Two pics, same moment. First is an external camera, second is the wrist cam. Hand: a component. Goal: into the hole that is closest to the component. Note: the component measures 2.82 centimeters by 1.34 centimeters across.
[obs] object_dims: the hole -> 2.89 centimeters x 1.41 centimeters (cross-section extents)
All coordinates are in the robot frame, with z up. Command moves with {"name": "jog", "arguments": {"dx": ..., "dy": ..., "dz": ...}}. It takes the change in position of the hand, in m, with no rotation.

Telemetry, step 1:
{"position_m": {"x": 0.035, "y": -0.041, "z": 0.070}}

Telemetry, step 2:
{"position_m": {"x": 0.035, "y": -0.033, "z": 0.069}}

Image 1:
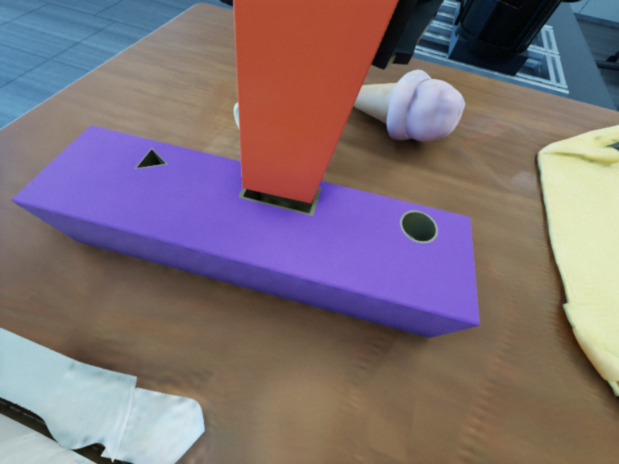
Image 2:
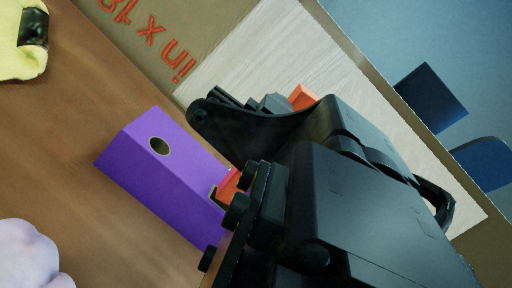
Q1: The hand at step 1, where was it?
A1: {"x": 0.035, "y": -0.041, "z": 0.070}
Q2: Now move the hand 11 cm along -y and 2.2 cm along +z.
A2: {"name": "jog", "arguments": {"dx": 0.000, "dy": -0.110, "dz": 0.022}}
